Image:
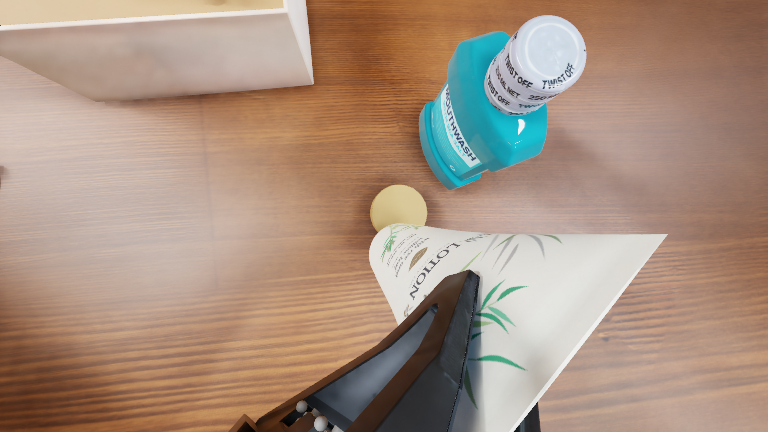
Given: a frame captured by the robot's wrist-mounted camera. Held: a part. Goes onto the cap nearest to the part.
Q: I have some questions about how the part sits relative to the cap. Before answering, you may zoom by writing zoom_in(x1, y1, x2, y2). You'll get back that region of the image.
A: zoom_in(310, 150, 530, 370)
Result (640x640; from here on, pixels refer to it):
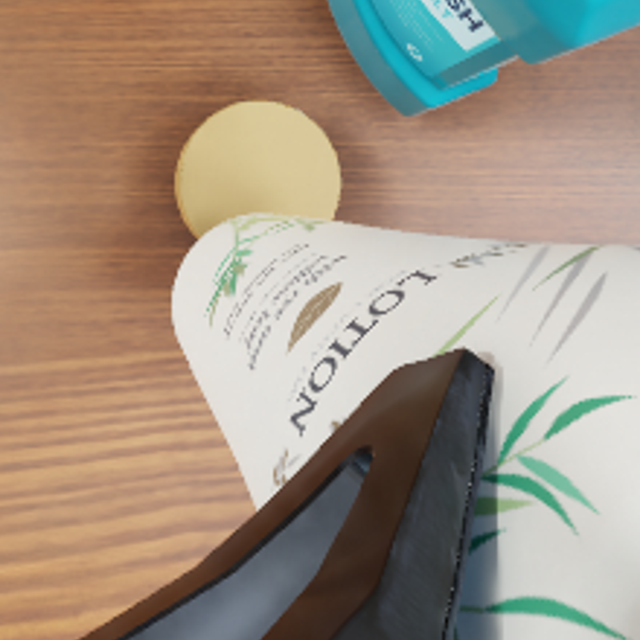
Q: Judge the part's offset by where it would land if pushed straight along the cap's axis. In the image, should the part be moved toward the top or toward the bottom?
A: Top
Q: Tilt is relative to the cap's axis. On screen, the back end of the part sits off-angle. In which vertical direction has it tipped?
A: Down
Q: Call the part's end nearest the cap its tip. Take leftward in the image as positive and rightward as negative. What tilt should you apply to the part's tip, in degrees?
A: -5°
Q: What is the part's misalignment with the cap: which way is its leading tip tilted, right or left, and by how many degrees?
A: Left, 5 degrees
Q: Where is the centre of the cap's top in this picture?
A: (260, 181)
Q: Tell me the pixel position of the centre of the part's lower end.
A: (260, 302)
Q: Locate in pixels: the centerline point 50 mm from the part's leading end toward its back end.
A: (308, 334)
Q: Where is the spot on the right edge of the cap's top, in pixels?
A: (342, 181)
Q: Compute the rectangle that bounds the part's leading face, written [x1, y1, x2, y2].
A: [171, 213, 347, 392]
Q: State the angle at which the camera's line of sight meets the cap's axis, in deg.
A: 8°
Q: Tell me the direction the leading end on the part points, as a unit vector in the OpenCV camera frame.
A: [-0.16, -0.02, 0.99]
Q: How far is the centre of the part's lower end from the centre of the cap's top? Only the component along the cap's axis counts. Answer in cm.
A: Hard to tell from nearly end-on: about 1.00 to 3.90 cm. A look from the side would help.
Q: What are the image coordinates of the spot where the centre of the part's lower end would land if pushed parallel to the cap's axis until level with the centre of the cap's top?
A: (253, 298)
